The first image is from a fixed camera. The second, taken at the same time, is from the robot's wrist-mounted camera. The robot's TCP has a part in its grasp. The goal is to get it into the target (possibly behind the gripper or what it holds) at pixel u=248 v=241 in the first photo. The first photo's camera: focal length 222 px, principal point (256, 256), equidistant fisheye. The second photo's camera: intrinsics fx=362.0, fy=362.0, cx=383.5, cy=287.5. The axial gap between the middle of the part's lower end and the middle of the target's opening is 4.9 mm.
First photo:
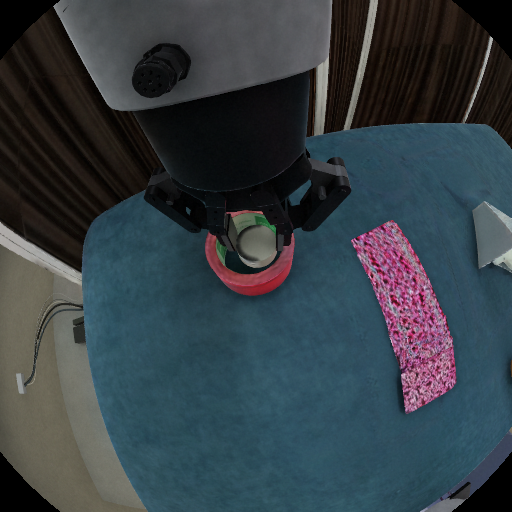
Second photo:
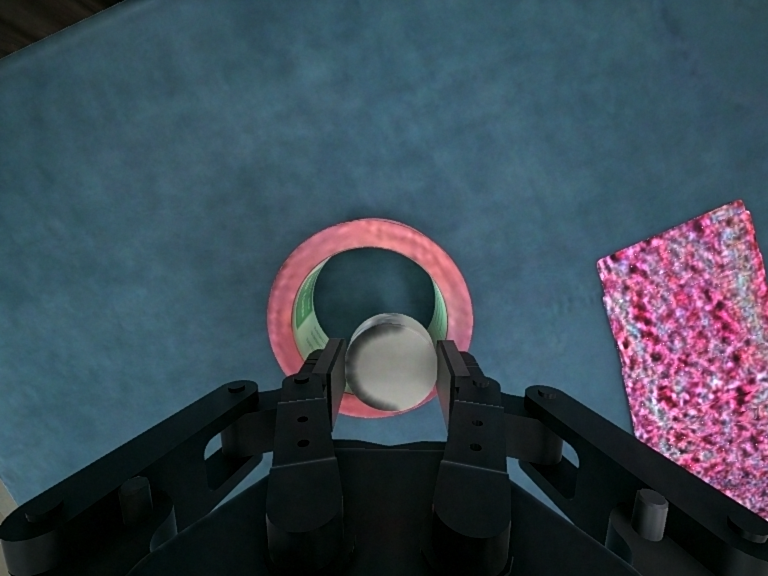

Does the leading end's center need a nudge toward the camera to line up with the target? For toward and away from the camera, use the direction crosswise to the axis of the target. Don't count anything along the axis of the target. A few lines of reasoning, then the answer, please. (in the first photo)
The first photo: leading end at (257, 249), target at (248, 241)
The second photo: leading end at (391, 353), target at (369, 324)
Let g be the gap along the axis, d the offset away from the first photo's camera, and s the offset to the right in the first photo
s ≈ 7.0 mm
In the first photo it looks -11.2 mm out along the axis: 0.46 g + 0.89 d - 0.03 s = -11.2
In the second photo it looks 11.3 mm out along the axis: 0.31 g - 0.85 d - 0.42 s = 11.3
Solving: g = 5.0 mm, d = -14.9 mm
=> No
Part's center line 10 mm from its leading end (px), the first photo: (256, 245)
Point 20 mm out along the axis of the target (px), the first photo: (246, 232)
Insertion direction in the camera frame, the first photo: [0.09, 0.38, 0.92]
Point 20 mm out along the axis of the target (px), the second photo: (366, 339)
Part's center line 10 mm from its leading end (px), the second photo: (391, 361)
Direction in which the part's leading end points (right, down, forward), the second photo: [0.02, -0.19, 0.98]
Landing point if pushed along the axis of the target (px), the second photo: (391, 349)
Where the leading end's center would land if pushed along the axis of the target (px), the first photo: (258, 251)
